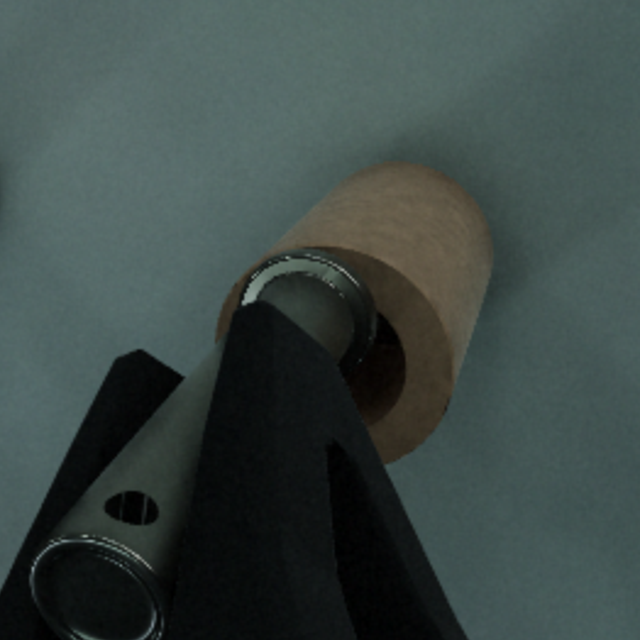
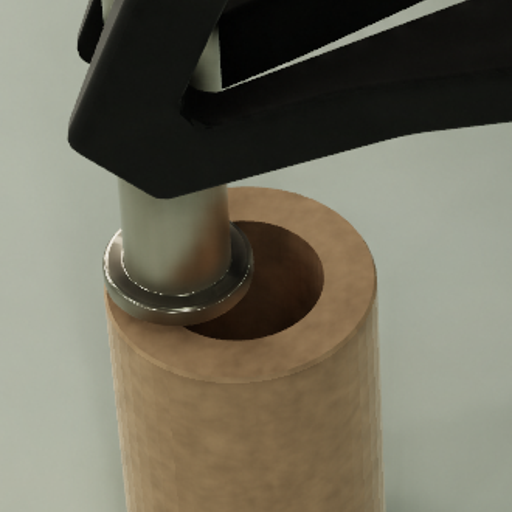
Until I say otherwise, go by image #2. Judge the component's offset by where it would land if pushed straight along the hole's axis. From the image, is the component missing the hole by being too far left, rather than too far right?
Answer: Yes
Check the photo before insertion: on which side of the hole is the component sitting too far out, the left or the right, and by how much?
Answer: The left, 7 mm
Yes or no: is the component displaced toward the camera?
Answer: No
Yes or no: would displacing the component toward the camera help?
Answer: Yes
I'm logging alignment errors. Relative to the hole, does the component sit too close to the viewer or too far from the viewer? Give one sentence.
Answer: It sits too far from the viewer.
